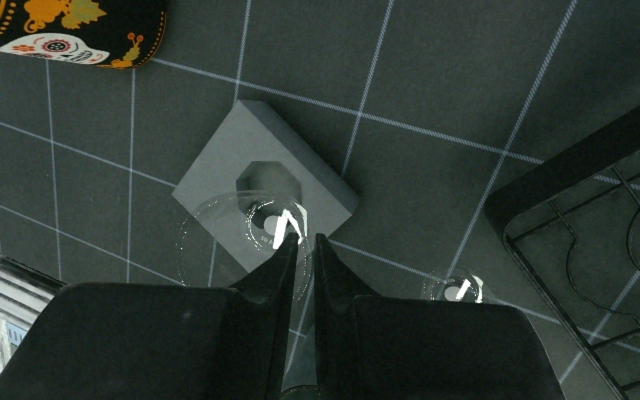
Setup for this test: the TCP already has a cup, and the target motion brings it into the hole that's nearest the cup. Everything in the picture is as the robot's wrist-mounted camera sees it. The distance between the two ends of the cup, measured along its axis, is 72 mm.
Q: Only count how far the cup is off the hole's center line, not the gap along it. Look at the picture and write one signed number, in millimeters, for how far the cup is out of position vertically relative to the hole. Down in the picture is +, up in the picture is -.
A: +15.4 mm

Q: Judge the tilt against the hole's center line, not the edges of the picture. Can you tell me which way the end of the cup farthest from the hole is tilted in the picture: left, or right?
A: Right

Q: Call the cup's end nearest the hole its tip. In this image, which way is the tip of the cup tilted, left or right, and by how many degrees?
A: Left, 12 degrees

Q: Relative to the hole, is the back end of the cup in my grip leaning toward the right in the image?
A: Yes

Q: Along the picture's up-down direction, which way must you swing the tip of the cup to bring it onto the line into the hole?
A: Upward

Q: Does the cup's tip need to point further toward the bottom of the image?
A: No

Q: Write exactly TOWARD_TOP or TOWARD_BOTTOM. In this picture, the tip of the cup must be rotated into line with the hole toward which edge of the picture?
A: TOWARD_TOP

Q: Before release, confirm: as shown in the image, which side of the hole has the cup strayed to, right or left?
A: Right
